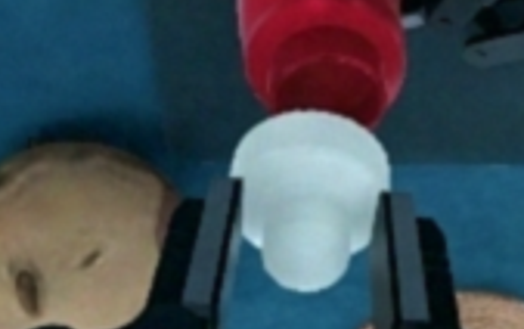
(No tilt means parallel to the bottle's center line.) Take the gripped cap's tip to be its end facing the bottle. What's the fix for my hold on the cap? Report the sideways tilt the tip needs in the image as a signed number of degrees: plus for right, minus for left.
-3°

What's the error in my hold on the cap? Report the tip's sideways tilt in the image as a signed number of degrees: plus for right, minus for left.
3°

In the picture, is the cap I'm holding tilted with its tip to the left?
No

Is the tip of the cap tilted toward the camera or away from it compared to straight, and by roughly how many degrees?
Away from the camera, 4°

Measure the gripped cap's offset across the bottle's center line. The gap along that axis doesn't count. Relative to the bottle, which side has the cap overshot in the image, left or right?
Left

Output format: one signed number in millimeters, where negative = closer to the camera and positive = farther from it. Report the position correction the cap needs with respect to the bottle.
-12.2
